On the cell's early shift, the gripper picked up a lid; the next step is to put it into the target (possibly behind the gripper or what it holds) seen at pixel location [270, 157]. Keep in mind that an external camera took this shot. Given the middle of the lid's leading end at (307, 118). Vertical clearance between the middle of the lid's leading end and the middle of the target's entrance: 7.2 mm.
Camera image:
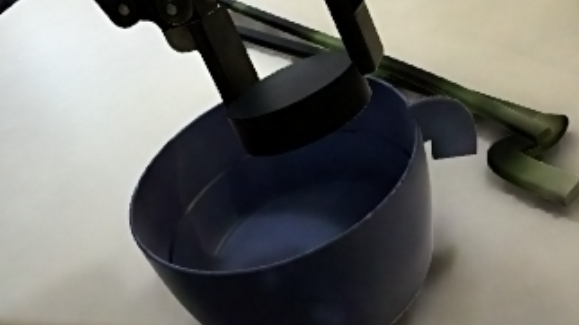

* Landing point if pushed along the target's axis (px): (313, 134)
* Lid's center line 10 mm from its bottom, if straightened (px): (298, 95)
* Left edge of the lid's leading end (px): (244, 149)
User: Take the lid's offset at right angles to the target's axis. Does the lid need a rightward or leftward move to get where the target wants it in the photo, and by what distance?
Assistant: Leftward, 17.2 mm
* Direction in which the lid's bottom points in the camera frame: [0.42, 0.87, 0.24]
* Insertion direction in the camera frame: [0.32, 0.82, 0.47]
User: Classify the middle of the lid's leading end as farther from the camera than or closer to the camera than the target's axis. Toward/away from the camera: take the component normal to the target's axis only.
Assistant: Farther
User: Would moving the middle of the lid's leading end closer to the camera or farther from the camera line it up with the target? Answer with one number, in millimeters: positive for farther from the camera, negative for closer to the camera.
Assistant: -3.1
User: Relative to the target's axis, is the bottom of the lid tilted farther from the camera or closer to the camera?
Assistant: Closer
